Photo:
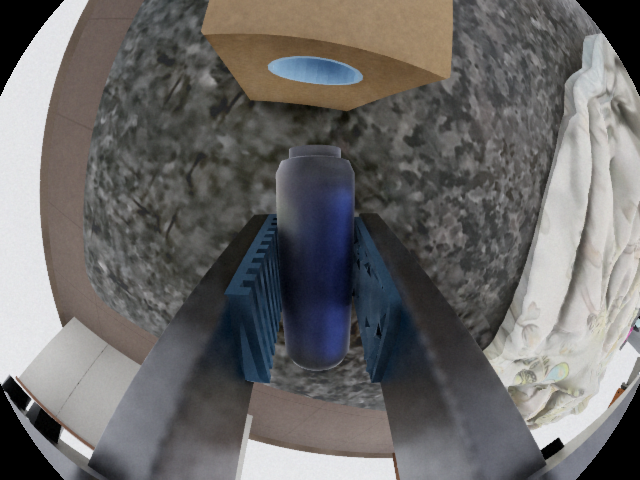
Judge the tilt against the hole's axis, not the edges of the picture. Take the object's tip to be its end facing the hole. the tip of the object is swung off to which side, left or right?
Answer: left

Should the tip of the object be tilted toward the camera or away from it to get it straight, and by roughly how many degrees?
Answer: Toward the camera, 10°

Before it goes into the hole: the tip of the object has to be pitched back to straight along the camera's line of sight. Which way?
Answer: Toward the lens

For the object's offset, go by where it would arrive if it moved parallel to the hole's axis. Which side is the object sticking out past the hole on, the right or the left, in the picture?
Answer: right

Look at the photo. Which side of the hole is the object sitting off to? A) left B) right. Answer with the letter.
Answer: B
